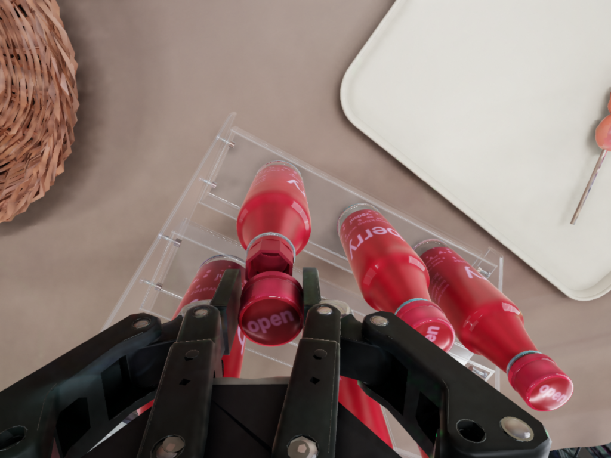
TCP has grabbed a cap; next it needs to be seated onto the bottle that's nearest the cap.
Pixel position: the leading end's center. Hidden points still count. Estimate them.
[273, 298]

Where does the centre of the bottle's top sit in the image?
[268, 271]

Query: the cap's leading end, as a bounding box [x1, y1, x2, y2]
[241, 270, 304, 323]

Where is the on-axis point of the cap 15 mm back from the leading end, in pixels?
[271, 319]

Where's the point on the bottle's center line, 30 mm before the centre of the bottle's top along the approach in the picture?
[265, 306]

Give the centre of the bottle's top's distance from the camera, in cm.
16.6 cm

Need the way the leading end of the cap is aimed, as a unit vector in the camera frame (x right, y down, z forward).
[-0.04, -0.41, 0.91]

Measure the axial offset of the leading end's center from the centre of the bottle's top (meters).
0.009 m

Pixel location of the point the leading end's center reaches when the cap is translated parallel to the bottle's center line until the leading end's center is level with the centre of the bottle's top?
[273, 288]

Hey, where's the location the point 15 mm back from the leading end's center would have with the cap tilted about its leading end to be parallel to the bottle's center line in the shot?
[271, 316]

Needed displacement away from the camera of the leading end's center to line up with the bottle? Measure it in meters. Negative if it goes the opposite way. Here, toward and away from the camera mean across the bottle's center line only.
-0.009

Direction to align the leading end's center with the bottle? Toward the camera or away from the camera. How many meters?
Toward, 0.009 m

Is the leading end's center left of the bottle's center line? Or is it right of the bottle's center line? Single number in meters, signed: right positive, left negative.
0.003

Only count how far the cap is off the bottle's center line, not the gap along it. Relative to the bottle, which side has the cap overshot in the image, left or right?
Right
